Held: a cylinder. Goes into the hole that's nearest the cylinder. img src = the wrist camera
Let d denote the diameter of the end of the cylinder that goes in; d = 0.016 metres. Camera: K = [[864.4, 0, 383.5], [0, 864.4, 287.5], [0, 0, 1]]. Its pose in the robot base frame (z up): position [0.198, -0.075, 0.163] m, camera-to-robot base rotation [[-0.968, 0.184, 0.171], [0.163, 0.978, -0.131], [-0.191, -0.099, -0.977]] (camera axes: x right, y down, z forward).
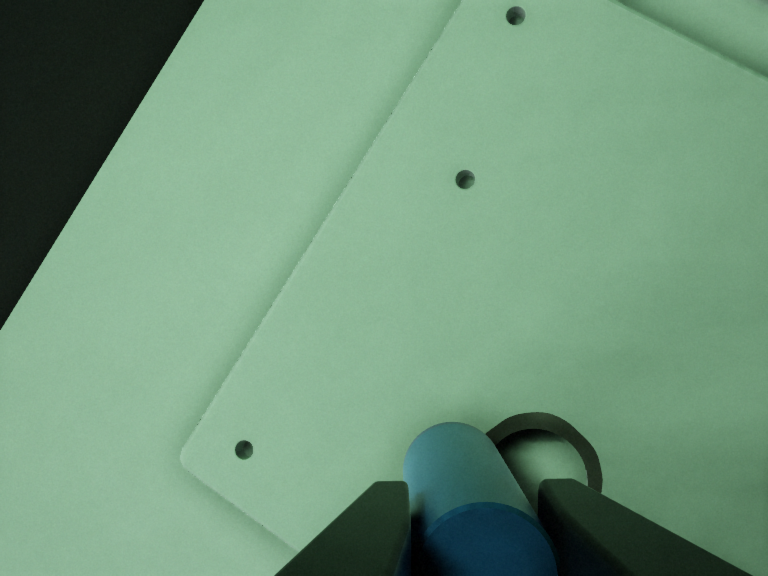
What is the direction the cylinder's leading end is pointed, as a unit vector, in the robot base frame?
[0.16, -0.14, -0.98]

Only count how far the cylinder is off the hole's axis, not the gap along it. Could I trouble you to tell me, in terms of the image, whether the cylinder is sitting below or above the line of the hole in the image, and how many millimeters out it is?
Above, 2 mm

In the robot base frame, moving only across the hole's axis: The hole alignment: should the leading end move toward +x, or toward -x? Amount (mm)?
12 mm -x

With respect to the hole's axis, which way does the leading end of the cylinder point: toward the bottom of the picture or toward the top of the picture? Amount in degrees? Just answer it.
7 deg up

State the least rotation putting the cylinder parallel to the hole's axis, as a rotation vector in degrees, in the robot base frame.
[8, 9, 0]

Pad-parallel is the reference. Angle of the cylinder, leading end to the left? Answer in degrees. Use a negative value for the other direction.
0

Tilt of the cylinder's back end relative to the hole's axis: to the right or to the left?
right

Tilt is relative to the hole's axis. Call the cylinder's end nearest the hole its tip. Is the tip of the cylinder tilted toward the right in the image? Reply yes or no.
no

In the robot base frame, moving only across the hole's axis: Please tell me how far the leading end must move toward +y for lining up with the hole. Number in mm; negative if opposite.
4

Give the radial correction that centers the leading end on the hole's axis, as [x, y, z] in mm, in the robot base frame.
[-12.5, 4.2, 0.0]

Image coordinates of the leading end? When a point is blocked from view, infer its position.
[452, 470]

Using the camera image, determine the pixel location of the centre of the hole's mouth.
[534, 481]

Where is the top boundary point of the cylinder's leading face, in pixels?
[452, 421]

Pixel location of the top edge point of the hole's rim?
[533, 428]

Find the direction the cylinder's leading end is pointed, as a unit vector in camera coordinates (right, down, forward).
[0.01, -0.01, 1.00]

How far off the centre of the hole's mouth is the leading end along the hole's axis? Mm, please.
Unclear from nearly end-on: probably 0 to 11 mm. A side view would settle it.

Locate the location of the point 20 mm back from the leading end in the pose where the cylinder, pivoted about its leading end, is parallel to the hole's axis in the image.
[435, 485]

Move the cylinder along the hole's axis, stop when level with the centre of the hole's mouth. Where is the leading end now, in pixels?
[456, 466]
